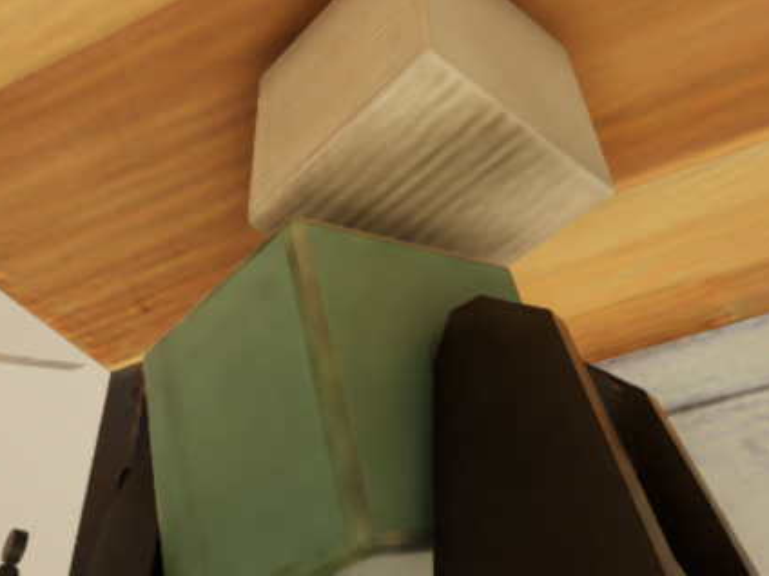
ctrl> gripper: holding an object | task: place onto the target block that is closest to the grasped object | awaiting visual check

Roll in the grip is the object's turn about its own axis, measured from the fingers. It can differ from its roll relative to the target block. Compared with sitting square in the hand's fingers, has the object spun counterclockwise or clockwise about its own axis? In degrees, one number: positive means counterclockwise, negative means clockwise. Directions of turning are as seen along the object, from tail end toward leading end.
11.9

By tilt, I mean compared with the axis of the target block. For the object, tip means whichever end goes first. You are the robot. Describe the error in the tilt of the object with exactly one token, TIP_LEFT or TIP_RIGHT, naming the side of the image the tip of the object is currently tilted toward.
TIP_LEFT

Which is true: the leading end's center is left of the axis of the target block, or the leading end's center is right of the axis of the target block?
Left

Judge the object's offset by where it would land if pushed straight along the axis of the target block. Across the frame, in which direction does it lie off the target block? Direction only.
left

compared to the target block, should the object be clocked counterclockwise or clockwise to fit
clockwise

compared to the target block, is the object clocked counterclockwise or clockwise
counterclockwise

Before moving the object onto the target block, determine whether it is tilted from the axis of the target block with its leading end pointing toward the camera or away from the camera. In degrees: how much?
Toward, 12.9°

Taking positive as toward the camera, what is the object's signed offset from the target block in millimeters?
-3.8 mm
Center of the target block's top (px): (430, 212)
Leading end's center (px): (326, 306)
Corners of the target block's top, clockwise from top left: (243, 227), (431, 52), (621, 196), (429, 326)
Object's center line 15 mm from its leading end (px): (356, 440)
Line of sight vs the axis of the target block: 45.6°
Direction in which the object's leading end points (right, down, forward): [-0.21, -0.83, 0.51]
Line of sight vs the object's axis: 64.2°
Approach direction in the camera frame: [-0.03, -0.72, 0.69]
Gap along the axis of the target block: 9.4 mm
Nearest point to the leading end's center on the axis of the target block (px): (439, 276)
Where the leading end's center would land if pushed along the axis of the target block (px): (325, 242)
